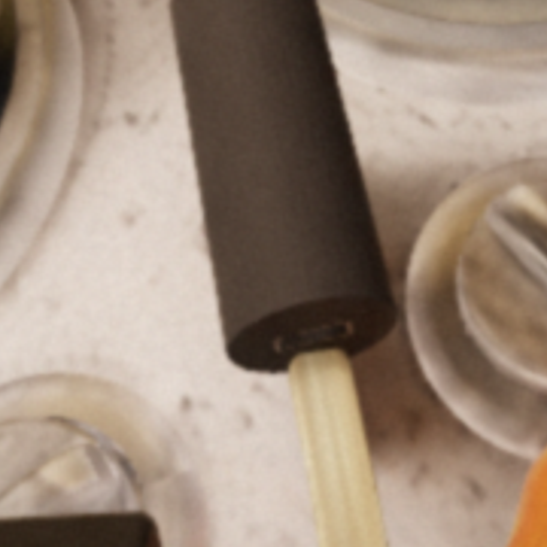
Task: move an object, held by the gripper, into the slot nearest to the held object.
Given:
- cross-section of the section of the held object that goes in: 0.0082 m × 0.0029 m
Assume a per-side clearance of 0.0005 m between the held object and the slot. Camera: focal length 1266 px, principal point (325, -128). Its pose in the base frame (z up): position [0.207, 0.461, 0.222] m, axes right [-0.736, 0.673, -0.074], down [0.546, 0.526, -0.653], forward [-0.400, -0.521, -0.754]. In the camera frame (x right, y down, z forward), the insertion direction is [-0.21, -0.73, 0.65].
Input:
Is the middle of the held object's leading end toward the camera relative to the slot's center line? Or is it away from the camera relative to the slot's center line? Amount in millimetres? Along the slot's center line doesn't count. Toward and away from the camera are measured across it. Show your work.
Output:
Leading end at (317, 355), slot at (313, 336)
Gap along the axis ≈ 0.7 mm
Pushed straight in, it lands at (315, 350)
Its miss has a component of 14.4 px away from the camera
Scale that way ≈ 2.89 px/mm
Offset = 14.4 / 2.89 = 5.0 mm
Answer: Away, 5.0 mm
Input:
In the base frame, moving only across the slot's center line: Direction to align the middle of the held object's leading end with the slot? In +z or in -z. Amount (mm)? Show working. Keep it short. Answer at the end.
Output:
Move right ≈ 0.0 mm, along [-0.86, 0.50, 0.00]
Move away from the camera ≈ -5.0 mm, along [0.00, 0.00, -1.00]
z: 0.0 × 0.0 + -5.0 × -1.0 = 5.0 mm
Answer: +z, 5.0 mm
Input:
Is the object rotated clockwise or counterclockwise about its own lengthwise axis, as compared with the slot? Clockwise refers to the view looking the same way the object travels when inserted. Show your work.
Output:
Across its leading end, its midline runs from (287, 360) to (346, 351)
Matched to the slot, that would run from (287, 362) to (346, 349)
So it's rolled about 10° clockwise
Answer: Clockwise
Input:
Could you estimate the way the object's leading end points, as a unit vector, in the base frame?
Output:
[-0.52, -0.86, 0.00]
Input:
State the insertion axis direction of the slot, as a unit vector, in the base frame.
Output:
[-0.50, -0.86, 0.00]
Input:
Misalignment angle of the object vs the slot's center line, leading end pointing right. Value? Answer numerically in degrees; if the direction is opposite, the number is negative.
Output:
1
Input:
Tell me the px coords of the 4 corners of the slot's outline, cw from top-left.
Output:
(276, 338), (347, 322), (348, 333), (279, 350)
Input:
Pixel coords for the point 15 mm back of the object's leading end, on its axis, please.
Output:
(339, 473)
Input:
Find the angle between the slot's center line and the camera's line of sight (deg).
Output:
69°
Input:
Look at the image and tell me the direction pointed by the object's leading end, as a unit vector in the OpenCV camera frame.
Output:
[-0.20, -0.74, 0.65]
